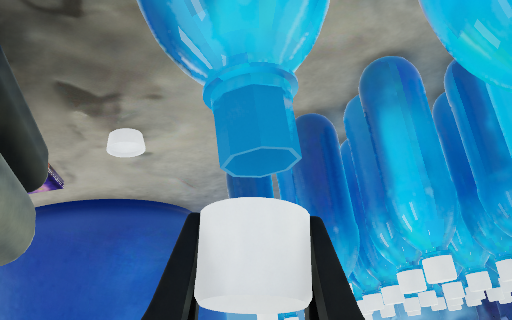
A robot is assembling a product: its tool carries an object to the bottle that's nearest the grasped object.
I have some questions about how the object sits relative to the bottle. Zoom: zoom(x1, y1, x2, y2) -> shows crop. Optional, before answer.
zoom(70, 30, 340, 300)
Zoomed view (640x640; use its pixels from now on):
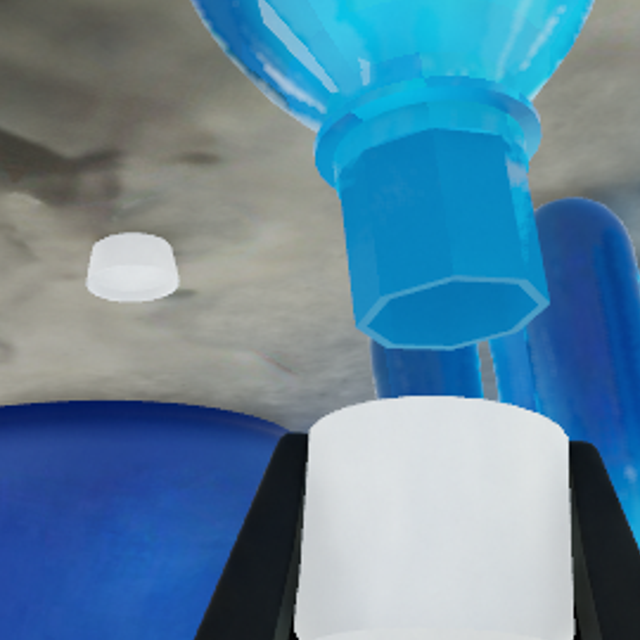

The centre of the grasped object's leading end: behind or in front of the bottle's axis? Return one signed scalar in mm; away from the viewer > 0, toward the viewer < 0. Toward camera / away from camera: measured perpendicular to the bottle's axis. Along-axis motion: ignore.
-7.0

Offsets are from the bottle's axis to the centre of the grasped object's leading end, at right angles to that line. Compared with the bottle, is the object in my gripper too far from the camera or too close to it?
It's too close to the camera.

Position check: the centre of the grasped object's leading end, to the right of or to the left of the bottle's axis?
left

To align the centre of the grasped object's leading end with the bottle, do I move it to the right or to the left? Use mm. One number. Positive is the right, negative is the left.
4.1

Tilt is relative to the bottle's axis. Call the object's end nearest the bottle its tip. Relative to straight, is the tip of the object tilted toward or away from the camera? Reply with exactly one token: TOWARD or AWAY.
AWAY

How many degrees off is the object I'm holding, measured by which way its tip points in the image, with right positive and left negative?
8°

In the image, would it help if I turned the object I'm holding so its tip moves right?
No

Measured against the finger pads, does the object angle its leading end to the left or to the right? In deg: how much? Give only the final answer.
0°
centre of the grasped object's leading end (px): (437, 444)
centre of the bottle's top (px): (453, 315)
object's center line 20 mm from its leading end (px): (434, 615)
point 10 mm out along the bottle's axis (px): (463, 388)
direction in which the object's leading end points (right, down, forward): [0.02, -0.90, 0.44]
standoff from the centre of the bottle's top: 18.8 mm
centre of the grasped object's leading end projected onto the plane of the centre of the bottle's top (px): (418, 299)
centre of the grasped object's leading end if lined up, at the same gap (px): (473, 454)
